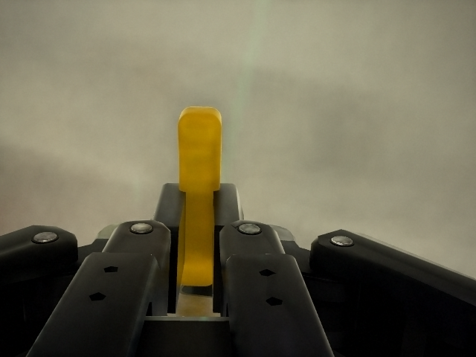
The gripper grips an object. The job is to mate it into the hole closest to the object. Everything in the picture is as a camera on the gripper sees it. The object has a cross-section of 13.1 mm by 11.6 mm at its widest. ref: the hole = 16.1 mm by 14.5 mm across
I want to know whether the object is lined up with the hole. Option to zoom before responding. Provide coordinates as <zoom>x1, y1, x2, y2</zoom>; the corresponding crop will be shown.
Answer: <zoom>110, 110, 340, 340</zoom>
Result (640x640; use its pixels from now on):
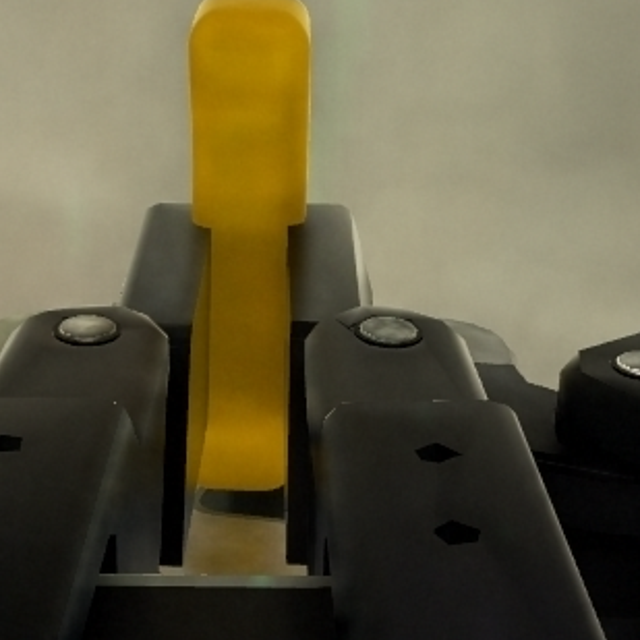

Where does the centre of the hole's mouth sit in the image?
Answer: (279,486)

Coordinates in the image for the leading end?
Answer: (243,469)

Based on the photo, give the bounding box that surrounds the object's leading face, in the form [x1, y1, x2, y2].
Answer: [191, 438, 292, 502]

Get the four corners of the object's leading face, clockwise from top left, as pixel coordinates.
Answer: (202,438), (292,441), (287,502), (191,498)

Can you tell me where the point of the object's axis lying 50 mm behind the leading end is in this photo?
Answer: (249,25)

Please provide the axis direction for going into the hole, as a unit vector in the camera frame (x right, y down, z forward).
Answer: [-0.04, 0.97, 0.23]

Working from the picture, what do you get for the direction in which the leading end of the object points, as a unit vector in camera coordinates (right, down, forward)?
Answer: [-0.04, 0.91, 0.40]

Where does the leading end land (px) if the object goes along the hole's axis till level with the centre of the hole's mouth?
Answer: (242,482)

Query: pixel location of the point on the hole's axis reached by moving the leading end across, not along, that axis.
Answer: (279,473)

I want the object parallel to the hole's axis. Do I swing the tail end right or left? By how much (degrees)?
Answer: right, 0.7°

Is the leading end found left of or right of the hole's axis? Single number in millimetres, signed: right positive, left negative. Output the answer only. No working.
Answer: -4

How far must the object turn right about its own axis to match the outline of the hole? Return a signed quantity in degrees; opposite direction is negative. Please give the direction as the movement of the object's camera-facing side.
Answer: -10.7

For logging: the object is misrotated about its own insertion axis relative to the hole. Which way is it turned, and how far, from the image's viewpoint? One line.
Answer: counterclockwise 10.7 degrees

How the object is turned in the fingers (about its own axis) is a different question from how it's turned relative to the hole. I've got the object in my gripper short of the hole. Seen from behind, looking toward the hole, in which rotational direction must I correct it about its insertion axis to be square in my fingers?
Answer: Counter-clockwise

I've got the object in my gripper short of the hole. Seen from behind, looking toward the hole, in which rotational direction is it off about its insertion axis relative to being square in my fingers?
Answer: Clockwise

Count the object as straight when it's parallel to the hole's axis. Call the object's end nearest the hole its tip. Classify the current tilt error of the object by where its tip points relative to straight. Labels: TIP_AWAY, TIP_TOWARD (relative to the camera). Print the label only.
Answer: TIP_AWAY

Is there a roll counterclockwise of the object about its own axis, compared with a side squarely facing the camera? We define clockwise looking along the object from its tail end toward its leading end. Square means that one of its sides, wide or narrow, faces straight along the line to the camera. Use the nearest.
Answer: no
